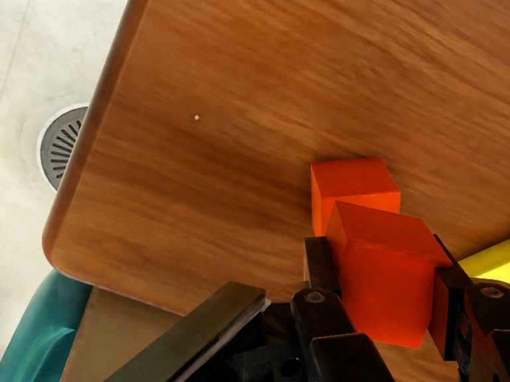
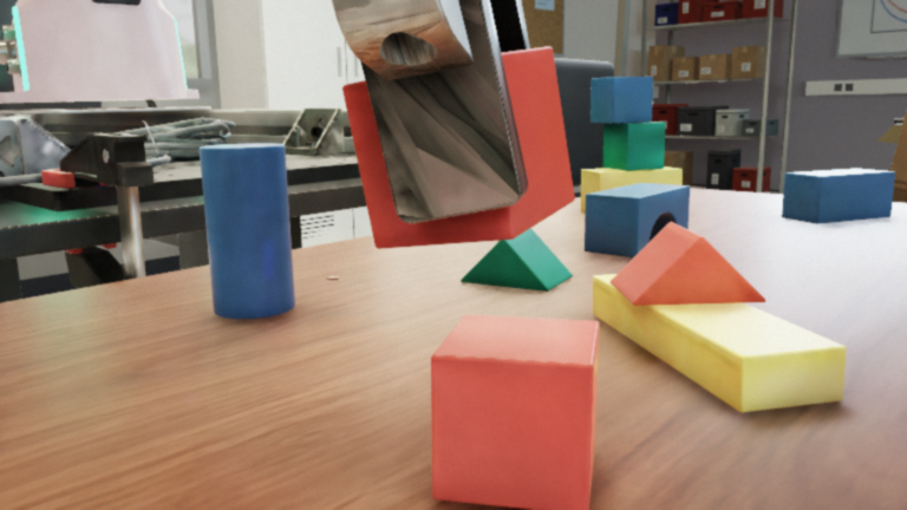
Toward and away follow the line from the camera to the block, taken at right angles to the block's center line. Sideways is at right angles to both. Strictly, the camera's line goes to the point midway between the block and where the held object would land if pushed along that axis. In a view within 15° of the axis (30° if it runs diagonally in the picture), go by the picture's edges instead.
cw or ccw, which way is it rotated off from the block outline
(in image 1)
cw

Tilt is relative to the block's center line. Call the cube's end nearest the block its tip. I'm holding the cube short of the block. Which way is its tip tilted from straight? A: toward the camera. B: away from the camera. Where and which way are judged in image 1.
B

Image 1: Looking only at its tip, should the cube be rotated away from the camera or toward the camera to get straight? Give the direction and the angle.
Toward the camera, 10°

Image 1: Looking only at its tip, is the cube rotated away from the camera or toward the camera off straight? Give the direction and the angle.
Away from the camera, 10°

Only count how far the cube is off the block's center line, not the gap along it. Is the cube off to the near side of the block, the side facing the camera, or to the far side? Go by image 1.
near
